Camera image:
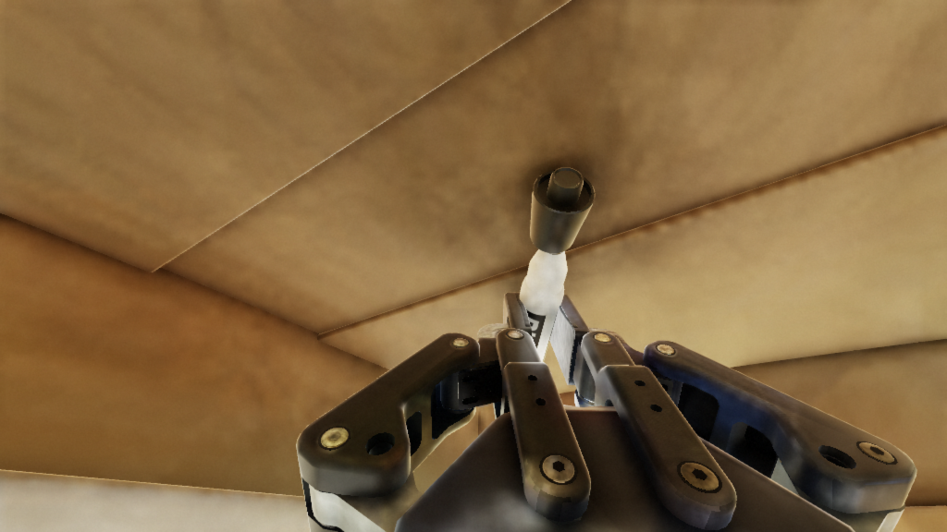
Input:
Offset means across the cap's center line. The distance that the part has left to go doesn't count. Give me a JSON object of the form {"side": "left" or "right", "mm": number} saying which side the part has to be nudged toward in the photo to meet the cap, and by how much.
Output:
{"side": "left", "mm": 1.6}
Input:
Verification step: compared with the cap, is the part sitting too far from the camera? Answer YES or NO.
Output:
NO
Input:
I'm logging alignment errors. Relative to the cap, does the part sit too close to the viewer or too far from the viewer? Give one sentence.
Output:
It sits too close to the viewer.
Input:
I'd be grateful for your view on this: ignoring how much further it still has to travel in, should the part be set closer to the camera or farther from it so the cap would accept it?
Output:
farther
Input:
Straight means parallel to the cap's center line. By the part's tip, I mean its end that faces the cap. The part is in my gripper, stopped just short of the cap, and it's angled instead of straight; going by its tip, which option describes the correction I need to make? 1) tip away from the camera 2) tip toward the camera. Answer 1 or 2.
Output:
2
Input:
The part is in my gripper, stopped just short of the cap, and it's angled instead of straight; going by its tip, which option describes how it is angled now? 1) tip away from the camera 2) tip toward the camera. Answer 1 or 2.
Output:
1
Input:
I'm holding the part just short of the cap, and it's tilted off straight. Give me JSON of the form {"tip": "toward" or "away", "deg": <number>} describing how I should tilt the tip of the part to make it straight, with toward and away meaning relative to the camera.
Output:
{"tip": "toward", "deg": 11}
